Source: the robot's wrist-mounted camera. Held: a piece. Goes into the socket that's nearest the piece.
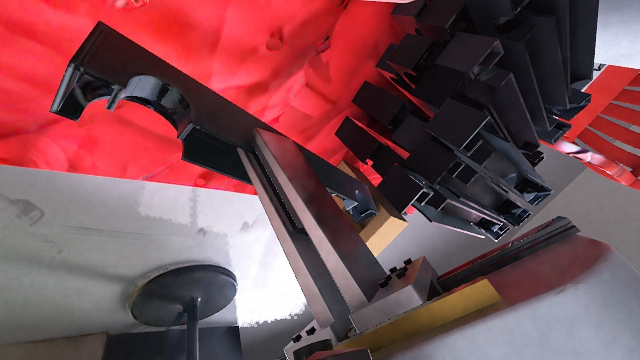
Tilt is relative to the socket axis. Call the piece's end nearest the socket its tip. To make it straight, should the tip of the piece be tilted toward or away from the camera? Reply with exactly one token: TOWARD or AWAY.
TOWARD
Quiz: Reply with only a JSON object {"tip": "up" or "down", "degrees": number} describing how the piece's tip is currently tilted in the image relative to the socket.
{"tip": "down", "degrees": 2.3}
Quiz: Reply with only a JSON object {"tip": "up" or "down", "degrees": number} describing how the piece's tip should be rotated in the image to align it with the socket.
{"tip": "up", "degrees": 2.3}
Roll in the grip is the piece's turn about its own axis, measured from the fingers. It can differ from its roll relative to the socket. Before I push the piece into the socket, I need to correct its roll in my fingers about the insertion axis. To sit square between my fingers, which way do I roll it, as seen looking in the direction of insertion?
Counterclockwise
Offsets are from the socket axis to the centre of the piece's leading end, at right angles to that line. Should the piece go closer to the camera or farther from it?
Farther
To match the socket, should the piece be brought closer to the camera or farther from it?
Farther
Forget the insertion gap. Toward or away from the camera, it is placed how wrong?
Too much toward the camera
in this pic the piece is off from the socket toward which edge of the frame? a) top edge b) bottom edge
a
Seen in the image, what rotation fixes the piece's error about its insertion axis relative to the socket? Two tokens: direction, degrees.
anticlockwise 17.0
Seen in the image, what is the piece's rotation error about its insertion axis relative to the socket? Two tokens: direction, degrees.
clockwise 17.0
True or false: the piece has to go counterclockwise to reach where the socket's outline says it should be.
True.
